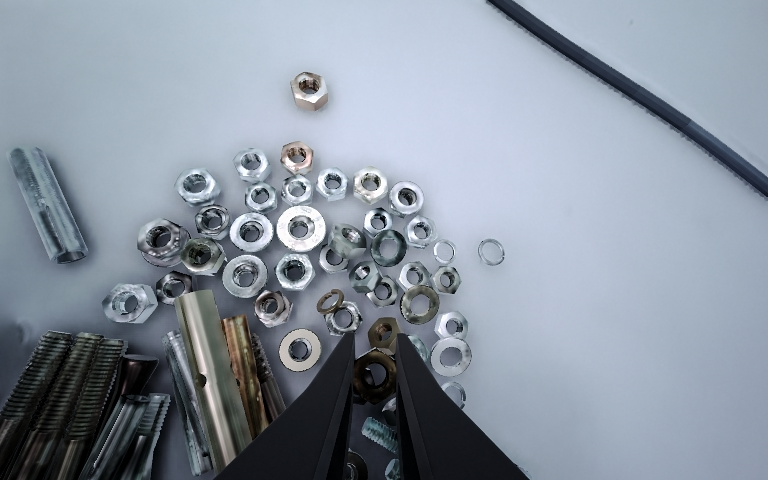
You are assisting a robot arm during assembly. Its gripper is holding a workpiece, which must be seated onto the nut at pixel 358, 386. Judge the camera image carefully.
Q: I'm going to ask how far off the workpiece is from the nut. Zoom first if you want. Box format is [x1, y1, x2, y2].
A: [310, 310, 440, 440]
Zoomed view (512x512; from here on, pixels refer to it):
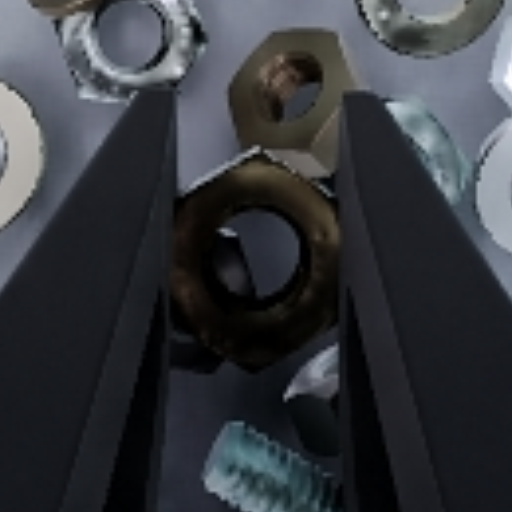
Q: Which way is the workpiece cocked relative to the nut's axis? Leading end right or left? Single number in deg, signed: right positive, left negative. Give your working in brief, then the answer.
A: Leading end at x=254, y=248
10 mm back along its center line: x=256, y=267
If it were straight, that would be at x=272, y=265
The difference has a component of 15.2 px left
At about 12.54 px/mm, that's 15.2 / 12.54 = 1.2 mm
Its back end leans asin(1.2 / 10) = 7° that way, so its leading end points right
So: 7
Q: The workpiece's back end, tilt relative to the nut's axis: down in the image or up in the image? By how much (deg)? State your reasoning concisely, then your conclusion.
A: Leading end at x=254, y=248
10 mm back along its center line: x=256, y=267
If it were straight, that would be at x=272, y=265
The difference has a component of 1.6 px down in the image
At about 13.67 px/mm, that's 1.6 / 13.67 = 0.1 mm
Its back end leans asin(0.1 / 10) = 1° that way, so its leading end points up in the image
So: down, 1°
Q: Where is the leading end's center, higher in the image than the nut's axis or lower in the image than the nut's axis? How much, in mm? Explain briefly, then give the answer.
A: Leading end at x=254, y=248, nut at x=190, y=299
Gap along the axis ≈ 15.9 mm
Pushed straight on, it lands at x=232, y=227
Its miss has a component of 70.9 px up in the image
Scale that way ≈ 11.05 px/mm
Offset = 70.9 / 11.05 = 6.4 mm
So: higher, 6.4 mm
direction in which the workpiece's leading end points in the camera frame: [-0.04, 0.26, 0.96]
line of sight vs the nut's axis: 10°
